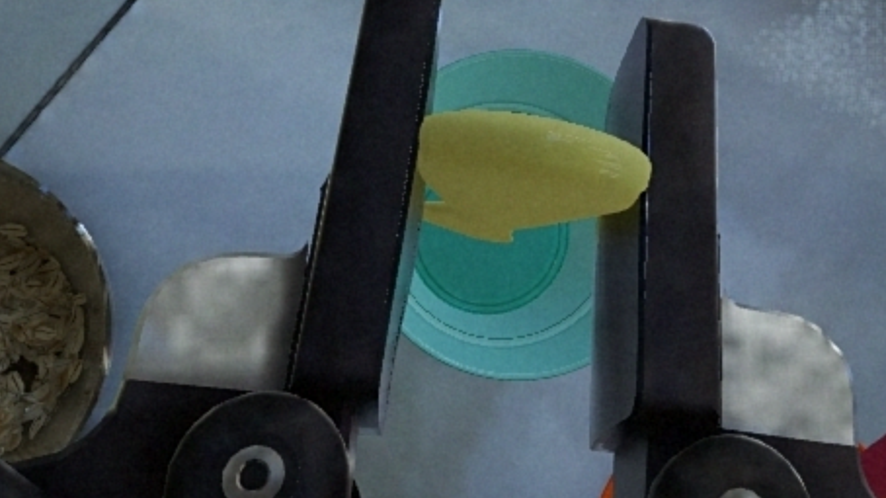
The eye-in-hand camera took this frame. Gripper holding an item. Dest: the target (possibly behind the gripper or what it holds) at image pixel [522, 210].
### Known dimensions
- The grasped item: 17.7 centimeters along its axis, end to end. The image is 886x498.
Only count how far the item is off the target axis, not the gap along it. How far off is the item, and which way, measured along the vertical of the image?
7.6 mm toward the bottom
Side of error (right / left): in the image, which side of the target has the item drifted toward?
Left
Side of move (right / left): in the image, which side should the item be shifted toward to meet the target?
Right
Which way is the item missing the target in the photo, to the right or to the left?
It's missing it to the left.
